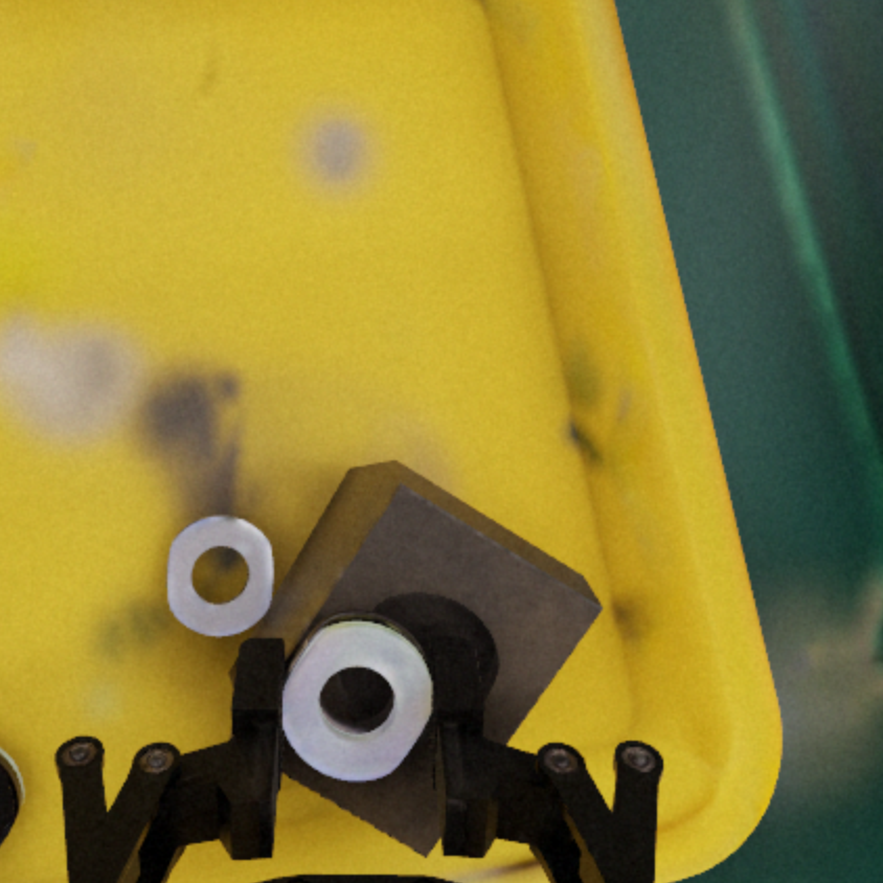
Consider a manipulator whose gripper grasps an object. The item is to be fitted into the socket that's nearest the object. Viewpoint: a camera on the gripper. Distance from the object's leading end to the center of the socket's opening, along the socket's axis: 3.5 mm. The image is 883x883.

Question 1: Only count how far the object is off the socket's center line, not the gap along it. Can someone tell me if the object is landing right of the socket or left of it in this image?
It's landing left of it.
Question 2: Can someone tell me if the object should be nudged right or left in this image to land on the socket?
It should be nudged right.
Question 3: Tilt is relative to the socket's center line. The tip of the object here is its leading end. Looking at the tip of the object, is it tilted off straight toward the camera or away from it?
Away
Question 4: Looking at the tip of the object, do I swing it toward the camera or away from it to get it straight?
Toward
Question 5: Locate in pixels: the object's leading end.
(356, 683)
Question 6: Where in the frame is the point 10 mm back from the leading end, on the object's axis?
(357, 705)
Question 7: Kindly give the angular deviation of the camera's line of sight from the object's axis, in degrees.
21°
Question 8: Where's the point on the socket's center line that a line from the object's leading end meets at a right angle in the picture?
(419, 679)
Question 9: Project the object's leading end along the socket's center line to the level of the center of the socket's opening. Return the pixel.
(355, 674)
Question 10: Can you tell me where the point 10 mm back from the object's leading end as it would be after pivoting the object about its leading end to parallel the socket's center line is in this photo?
(356, 711)
